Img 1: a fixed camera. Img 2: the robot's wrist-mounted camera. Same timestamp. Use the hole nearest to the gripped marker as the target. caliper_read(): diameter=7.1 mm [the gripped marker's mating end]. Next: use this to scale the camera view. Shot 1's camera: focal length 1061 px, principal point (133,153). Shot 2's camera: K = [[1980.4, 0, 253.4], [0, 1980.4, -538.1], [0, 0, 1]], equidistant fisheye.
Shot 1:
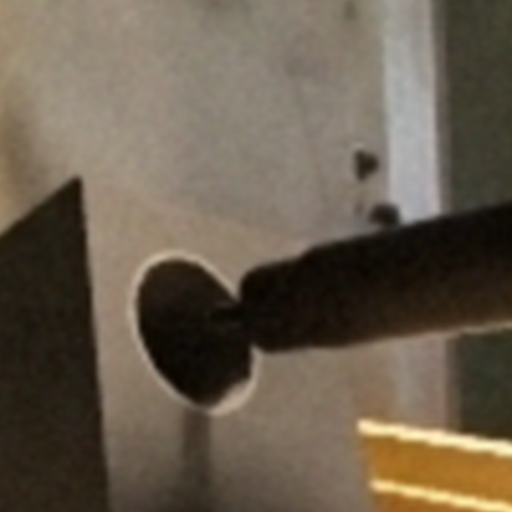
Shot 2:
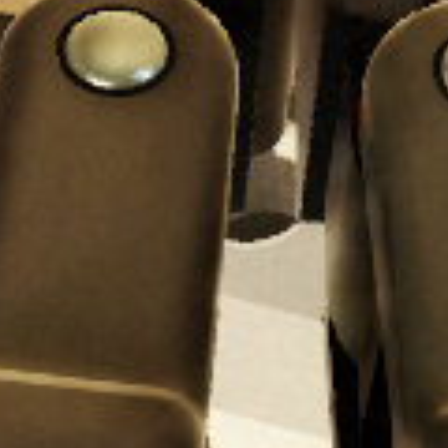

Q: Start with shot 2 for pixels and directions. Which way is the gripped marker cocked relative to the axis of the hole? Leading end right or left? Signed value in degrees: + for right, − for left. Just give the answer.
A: -10
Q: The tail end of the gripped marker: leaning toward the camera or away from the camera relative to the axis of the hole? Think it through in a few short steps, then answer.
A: If it were straight, the gripped marker would be seen about 25° from end-on
It's seen about 37° from end-on
Its tail end leans 37 - 25 = 12° away from the camera, so its leading end points toward the camera
Answer: Away
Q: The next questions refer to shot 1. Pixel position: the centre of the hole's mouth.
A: (196,330)
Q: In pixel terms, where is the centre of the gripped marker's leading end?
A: (213,318)
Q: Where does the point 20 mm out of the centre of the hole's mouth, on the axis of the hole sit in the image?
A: (397,222)
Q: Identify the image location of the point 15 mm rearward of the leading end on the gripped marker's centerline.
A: (358,291)
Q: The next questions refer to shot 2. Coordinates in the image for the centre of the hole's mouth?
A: (247,178)
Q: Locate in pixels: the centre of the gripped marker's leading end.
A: (242,172)
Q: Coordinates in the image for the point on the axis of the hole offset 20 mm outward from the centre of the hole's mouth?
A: (227,73)
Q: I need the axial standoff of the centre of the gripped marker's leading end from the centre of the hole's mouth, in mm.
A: 1.7 mm
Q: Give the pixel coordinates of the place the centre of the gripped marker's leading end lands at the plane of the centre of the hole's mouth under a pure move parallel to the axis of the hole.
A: (243,180)
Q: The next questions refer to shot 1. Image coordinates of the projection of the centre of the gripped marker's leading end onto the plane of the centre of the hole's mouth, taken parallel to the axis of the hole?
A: (198,326)
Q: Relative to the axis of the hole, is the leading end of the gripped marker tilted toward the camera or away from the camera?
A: Away
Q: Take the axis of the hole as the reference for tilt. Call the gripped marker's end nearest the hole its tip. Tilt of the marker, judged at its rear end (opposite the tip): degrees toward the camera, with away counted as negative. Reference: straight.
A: 10°
